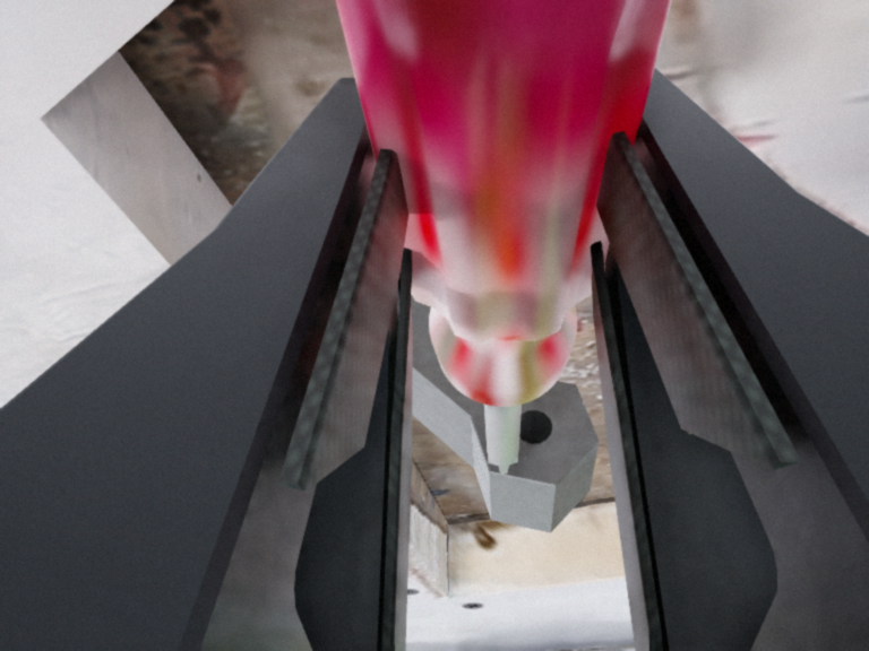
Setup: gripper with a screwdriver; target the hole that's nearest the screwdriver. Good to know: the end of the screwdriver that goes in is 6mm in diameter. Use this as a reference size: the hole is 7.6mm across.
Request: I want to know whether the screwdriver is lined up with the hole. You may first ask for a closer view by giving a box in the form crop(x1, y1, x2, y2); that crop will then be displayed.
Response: crop(350, 320, 580, 550)
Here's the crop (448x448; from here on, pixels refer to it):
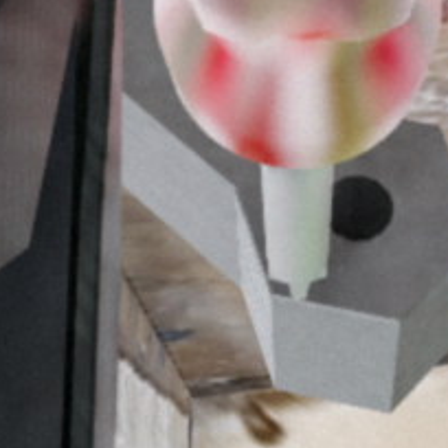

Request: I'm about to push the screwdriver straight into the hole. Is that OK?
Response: No. Swing the screwdriver's rear end 11 degrees away from the camera, pivoting on its leading end. Move the screwdriver 6.1 mm right and 8.9 mm away from the camera. Then slide it straight in.
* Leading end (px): [297, 279]
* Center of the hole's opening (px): [357, 208]
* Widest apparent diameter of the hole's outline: 72 px
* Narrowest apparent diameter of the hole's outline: 64 px
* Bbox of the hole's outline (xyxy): [321, 176, 393, 240]
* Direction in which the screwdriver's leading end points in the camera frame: [0.06, 0.34, 0.94]
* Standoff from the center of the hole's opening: 1.5 mm
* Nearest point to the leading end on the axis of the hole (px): [357, 201]
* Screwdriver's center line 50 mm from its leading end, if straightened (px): [294, 37]
